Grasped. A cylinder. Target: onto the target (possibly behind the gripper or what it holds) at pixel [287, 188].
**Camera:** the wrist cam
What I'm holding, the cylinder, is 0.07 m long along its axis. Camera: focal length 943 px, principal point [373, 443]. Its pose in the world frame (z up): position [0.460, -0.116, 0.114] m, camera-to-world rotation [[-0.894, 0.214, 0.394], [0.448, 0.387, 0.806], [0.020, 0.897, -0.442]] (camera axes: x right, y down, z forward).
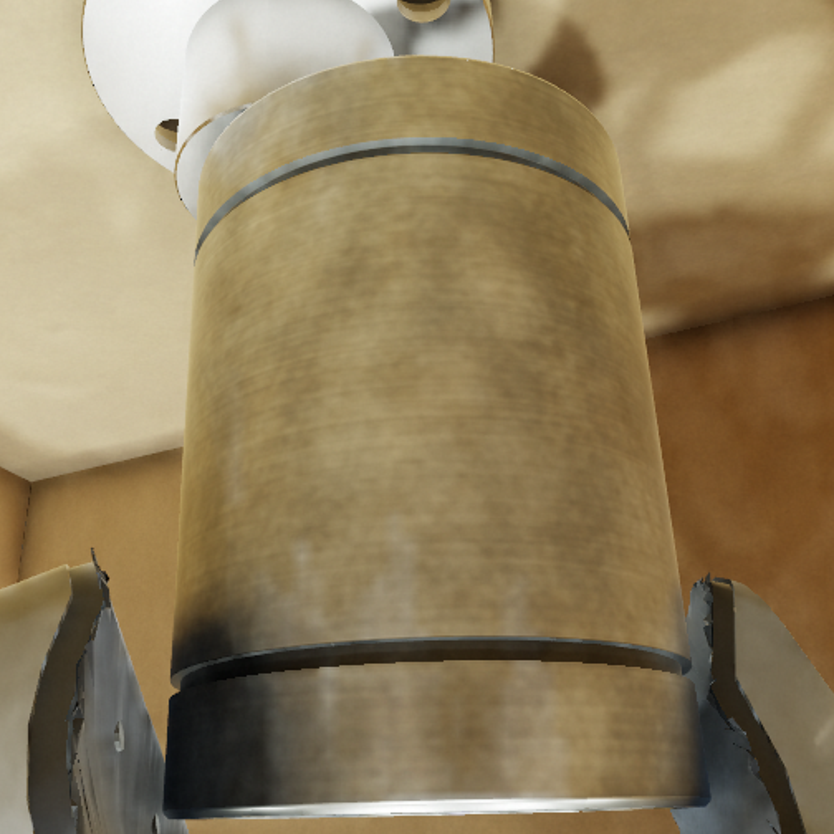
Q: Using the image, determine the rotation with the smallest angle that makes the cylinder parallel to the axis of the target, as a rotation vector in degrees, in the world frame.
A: [4, -2, 0]

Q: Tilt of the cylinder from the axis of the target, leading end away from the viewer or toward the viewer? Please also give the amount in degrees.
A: Toward, 4°

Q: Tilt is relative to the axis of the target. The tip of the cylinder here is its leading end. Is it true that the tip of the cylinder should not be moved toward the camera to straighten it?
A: Yes

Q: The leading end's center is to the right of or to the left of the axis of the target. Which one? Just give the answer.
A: Right

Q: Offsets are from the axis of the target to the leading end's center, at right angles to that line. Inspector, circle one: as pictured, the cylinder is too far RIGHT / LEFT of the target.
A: Right

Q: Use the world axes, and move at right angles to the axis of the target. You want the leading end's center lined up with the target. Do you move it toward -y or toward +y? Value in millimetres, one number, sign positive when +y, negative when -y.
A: -6

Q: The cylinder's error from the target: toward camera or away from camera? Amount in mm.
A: Toward camera, 1 mm.
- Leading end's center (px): [408, 206]
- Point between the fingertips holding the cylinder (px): [408, 598]
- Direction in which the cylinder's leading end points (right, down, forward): [-0.02, -0.93, 0.37]
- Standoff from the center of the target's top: 4 mm
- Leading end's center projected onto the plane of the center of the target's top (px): [407, 182]
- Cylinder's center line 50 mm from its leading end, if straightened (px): [425, 597]
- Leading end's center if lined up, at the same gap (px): [287, 212]
